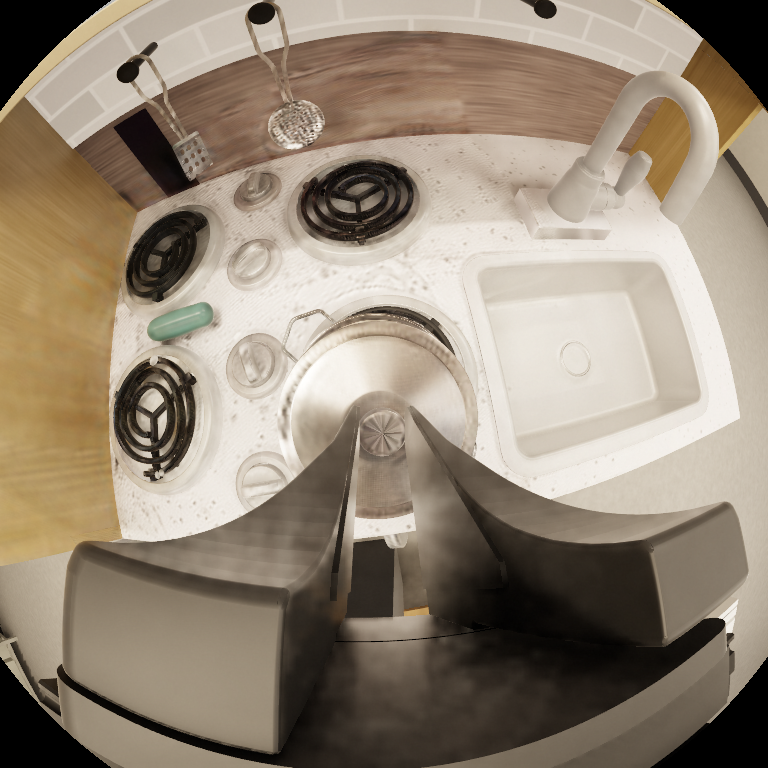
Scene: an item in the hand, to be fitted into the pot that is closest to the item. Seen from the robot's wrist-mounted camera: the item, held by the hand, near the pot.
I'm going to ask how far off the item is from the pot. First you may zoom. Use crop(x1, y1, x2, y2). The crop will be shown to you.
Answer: crop(160, 230, 540, 610)
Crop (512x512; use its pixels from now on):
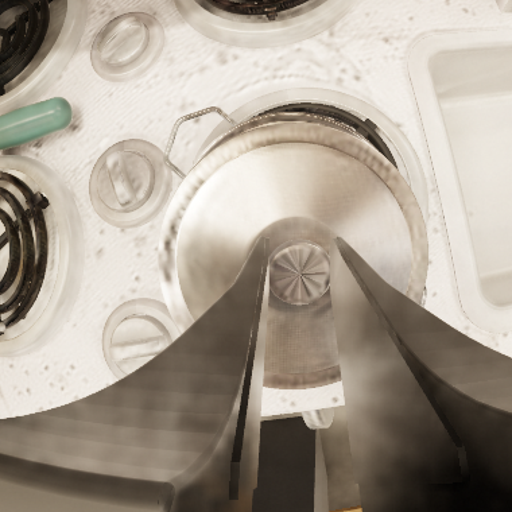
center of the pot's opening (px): (287, 222)
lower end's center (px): (295, 263)
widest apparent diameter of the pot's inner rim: 225 px
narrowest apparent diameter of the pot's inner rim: 219 px
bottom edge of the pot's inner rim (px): (287, 338)
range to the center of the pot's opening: 18.5 cm
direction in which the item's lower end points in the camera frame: [-0.08, -0.06, 0.99]
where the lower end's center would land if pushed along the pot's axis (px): (300, 268)
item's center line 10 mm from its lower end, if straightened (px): (294, 261)

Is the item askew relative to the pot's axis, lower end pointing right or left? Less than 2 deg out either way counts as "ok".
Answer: left

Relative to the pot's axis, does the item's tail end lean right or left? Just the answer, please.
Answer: right

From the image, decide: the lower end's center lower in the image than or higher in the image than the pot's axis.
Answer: lower

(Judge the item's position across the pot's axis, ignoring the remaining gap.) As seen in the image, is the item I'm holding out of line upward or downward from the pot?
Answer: downward

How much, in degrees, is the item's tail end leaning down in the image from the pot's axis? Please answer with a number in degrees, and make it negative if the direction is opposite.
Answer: 13.9

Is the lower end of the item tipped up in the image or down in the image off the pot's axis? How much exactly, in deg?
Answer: 13.9 deg up
